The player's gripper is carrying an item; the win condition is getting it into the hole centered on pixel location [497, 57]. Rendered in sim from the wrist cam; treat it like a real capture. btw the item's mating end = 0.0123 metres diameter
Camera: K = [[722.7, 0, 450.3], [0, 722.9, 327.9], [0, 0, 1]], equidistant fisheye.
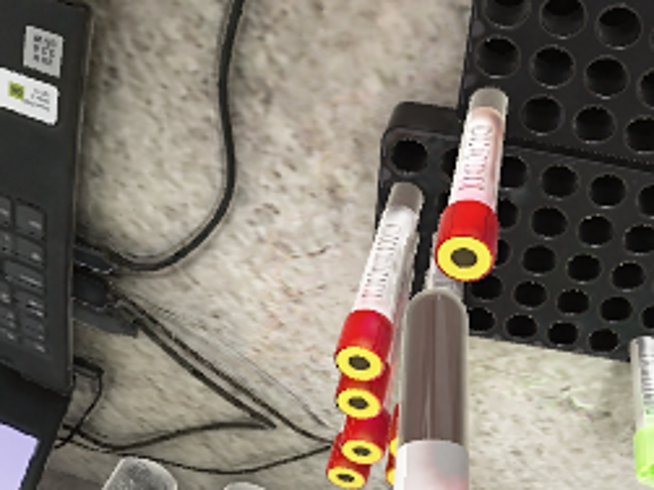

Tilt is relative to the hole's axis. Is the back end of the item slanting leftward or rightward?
It slants rightward.

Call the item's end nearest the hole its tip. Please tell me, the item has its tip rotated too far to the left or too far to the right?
Too far to the left.

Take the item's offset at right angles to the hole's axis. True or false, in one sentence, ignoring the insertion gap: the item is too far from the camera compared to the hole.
True, it is too far from the camera.

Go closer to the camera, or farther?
Closer.

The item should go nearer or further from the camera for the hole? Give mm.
Nearer, 5.1 mm.

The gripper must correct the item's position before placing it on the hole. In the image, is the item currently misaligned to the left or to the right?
To the left

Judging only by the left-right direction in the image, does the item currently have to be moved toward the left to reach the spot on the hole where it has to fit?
No

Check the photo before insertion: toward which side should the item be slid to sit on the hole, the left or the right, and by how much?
The right, 5.0 mm

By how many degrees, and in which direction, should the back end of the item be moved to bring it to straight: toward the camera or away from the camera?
9.7°, toward the camera
